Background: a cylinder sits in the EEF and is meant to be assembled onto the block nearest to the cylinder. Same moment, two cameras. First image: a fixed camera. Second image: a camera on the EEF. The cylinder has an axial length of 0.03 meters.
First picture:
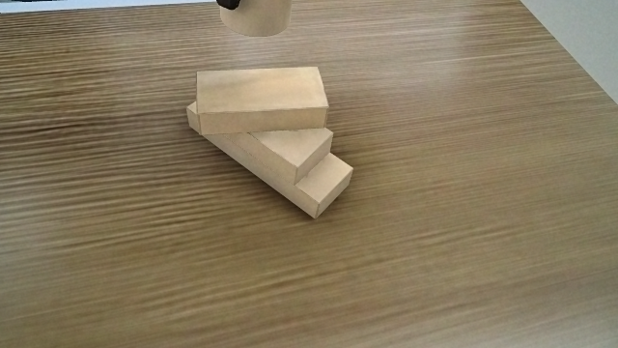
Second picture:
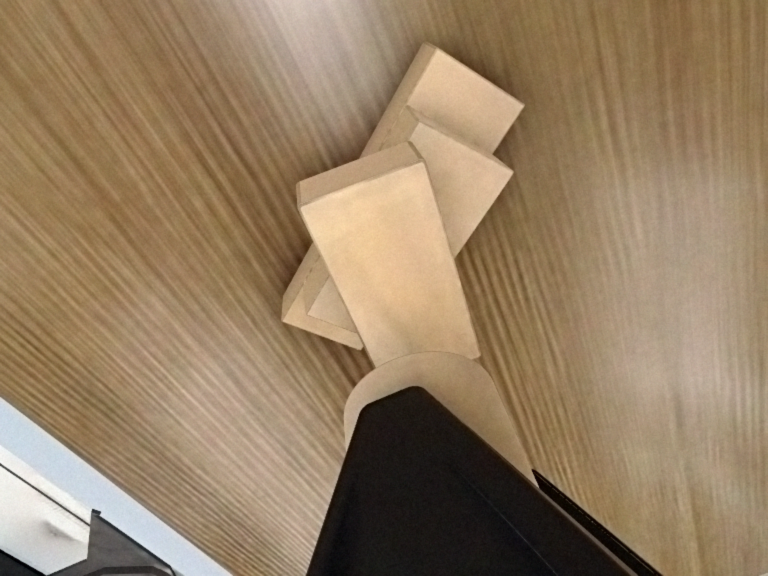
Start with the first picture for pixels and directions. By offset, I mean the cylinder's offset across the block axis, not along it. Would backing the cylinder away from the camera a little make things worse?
Yes
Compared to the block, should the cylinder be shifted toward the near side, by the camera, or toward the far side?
Toward the near side, 3.8 mm.
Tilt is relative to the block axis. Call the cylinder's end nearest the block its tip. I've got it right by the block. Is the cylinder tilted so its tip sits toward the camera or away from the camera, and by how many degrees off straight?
Tip toward the camera, 2°
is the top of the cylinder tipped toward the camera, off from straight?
no
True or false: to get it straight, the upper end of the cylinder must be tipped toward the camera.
True
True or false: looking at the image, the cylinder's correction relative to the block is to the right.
True
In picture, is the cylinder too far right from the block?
No
